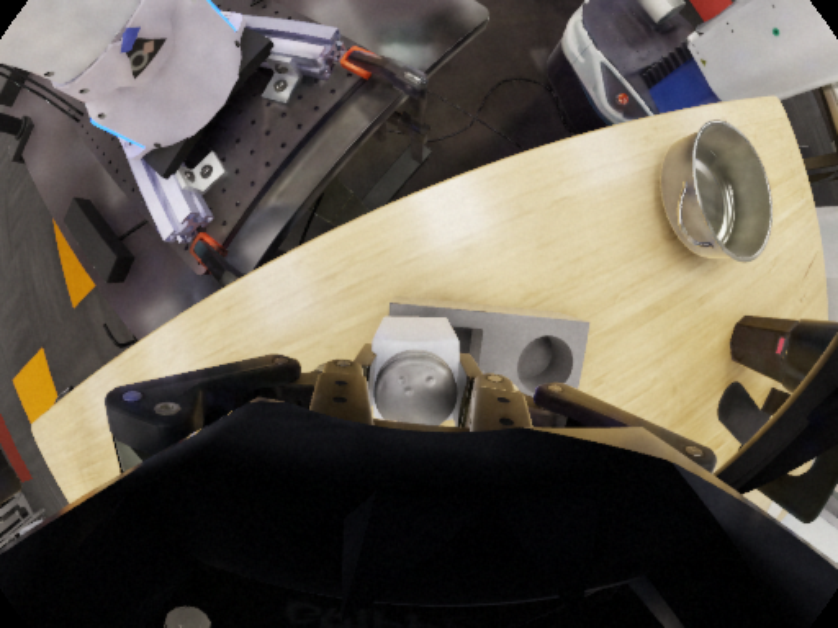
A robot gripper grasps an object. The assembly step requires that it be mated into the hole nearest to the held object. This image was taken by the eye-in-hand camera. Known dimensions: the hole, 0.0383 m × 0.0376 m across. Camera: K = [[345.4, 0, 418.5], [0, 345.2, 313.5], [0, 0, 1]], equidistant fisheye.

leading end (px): [414, 348]
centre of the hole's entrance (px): [447, 358]
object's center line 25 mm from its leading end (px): [414, 362]
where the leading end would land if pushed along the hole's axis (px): [414, 343]
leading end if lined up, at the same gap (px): [449, 364]
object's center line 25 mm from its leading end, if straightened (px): [414, 360]

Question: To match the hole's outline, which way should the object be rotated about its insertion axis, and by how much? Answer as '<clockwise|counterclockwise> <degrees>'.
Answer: clockwise 5

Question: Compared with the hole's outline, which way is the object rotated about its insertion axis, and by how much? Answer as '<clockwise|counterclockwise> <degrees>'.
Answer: counterclockwise 5

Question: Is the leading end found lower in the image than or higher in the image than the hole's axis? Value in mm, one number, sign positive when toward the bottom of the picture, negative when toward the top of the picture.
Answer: -8.9

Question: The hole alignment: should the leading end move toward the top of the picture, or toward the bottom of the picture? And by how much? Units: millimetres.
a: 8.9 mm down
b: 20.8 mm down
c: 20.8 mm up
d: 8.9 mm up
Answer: a

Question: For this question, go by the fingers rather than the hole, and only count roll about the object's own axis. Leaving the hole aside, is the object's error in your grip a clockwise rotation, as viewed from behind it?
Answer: No

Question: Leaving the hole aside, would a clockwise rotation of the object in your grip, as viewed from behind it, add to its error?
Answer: No

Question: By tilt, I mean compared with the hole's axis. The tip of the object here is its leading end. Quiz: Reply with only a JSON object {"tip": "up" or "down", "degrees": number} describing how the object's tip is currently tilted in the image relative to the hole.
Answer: {"tip": "up", "degrees": 2}

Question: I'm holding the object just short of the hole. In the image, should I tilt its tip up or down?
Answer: Down
